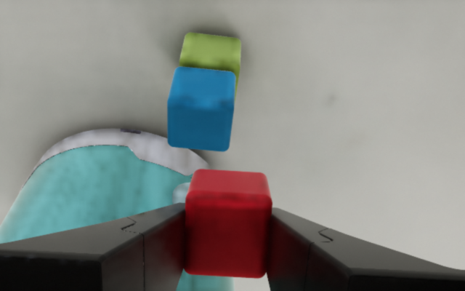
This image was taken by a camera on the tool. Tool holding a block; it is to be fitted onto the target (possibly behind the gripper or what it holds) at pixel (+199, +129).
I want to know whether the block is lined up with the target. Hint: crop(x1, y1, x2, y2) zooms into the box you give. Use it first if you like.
crop(80, 21, 350, 291)
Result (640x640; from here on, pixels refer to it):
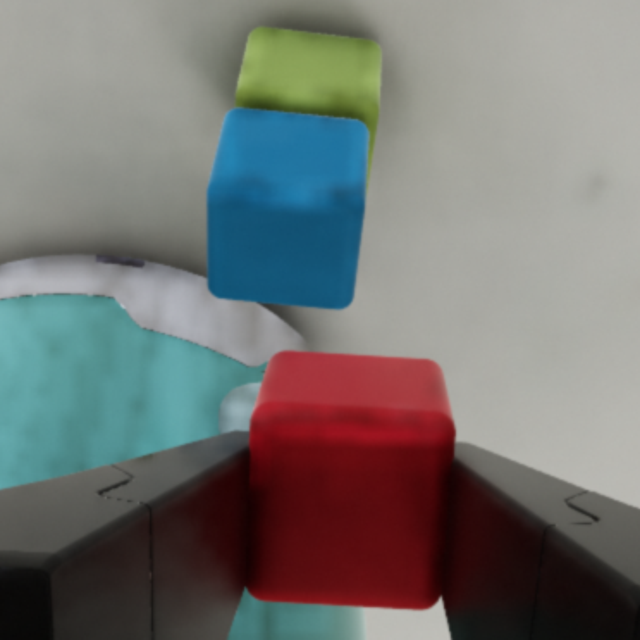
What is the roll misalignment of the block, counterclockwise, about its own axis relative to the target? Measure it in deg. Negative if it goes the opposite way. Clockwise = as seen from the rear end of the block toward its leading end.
3
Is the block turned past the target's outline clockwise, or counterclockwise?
counterclockwise
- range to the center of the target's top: 17.7 cm
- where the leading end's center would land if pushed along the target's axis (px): (360, 268)
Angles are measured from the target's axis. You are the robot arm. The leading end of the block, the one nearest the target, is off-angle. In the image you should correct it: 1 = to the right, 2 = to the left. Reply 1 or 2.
2
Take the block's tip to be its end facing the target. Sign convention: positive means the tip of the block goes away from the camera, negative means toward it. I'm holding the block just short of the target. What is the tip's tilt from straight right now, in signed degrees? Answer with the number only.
29
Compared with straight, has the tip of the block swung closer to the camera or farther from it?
farther
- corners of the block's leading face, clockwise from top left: (271, 346), (441, 356), (428, 522), (265, 513)
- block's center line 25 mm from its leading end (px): (347, 512)
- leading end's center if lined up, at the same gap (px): (259, 423)
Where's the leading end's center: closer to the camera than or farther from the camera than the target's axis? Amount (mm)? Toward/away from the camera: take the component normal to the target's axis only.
farther, 1.1 mm
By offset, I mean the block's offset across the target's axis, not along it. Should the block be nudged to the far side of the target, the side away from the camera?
No
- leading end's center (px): (351, 436)
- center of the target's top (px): (282, 256)
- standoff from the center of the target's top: 37.1 mm
